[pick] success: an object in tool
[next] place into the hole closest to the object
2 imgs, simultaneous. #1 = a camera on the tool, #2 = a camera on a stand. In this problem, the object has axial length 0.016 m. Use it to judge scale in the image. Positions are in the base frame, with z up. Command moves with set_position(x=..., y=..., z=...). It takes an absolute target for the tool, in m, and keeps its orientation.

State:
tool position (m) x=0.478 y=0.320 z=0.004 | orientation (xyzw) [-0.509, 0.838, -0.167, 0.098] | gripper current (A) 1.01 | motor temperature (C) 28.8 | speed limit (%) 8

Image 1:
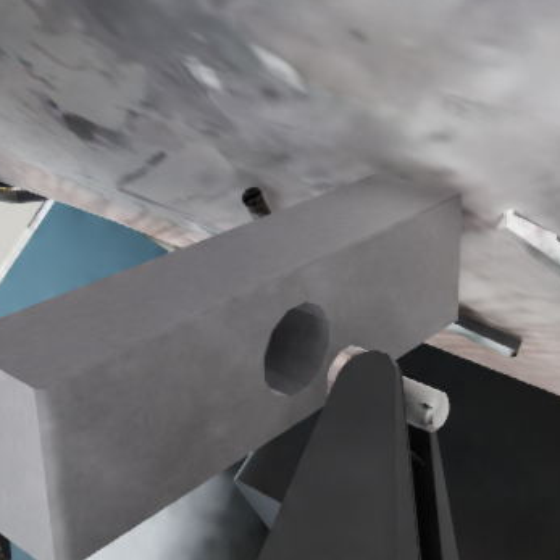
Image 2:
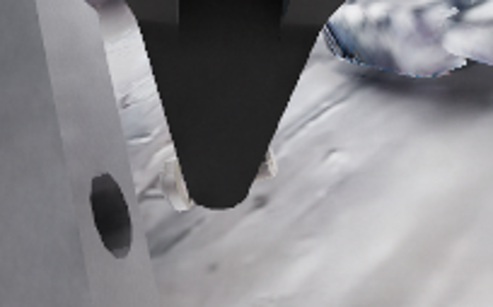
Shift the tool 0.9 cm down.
set_position(x=0.478, y=0.320, z=-0.005)
